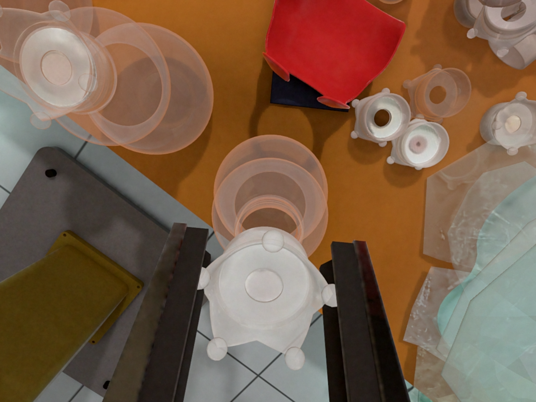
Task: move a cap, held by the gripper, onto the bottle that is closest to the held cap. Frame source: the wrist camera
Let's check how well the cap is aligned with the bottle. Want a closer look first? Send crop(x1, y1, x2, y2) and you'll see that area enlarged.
crop(170, 130, 370, 330)
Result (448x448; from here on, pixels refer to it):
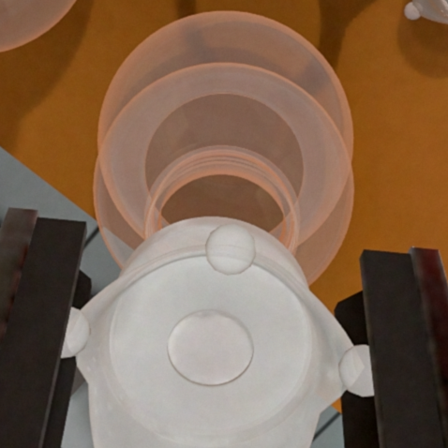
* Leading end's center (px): (211, 310)
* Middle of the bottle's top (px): (220, 238)
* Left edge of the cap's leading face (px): (113, 305)
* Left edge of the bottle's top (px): (143, 234)
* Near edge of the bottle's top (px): (224, 164)
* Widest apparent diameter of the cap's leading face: 197 px
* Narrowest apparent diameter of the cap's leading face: 181 px
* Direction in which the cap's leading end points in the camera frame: [0.01, -0.23, 0.97]
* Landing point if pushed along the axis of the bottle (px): (215, 248)
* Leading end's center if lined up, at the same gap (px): (217, 297)
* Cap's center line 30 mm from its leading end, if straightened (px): (206, 403)
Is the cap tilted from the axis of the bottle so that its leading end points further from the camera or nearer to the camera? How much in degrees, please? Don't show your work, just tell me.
Further, 1°
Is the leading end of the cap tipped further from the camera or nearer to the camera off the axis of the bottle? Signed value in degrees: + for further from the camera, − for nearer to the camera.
1
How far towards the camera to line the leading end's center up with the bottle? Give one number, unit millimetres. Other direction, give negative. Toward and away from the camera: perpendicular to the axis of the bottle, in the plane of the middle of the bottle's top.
3
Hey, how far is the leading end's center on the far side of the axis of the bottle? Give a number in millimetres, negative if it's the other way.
3
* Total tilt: 1°
